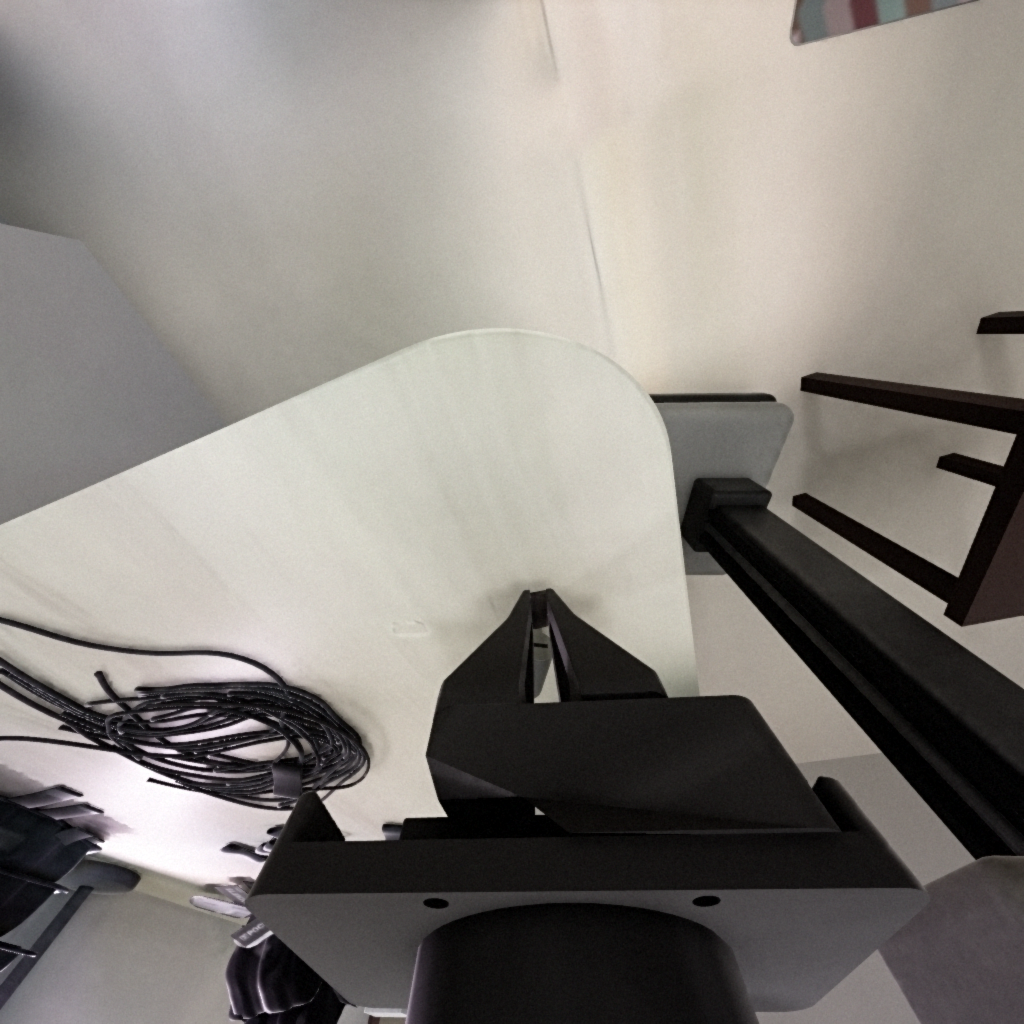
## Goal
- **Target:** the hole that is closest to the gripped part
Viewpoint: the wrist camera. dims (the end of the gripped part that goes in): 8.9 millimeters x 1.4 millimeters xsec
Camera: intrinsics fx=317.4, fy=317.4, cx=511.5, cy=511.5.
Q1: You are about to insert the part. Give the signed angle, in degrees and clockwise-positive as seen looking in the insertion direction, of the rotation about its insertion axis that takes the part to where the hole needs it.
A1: +9°

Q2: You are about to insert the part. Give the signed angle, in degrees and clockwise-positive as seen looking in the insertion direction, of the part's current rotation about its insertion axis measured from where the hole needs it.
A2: -9°

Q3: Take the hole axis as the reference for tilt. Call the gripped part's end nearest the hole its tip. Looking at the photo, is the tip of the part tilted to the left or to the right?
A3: To the right.

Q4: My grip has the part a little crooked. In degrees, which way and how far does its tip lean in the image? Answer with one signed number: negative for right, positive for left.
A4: -17°

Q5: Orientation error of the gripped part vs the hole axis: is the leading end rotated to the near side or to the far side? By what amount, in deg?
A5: 4 degrees to the near side

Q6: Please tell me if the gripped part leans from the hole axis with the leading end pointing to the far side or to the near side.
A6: Near side

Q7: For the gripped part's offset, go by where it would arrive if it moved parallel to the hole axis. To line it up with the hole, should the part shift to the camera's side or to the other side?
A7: the other side

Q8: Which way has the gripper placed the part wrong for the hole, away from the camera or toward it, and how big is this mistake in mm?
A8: Toward the camera, 3 mm.
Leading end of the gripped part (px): (540, 627)
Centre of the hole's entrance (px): (538, 645)
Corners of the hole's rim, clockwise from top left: (529, 642), (547, 644), (547, 648), (529, 646)
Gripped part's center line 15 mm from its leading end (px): (538, 601)
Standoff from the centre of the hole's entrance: 16 mm
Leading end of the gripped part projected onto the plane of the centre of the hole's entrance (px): (534, 648)
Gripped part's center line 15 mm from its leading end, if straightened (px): (547, 605)
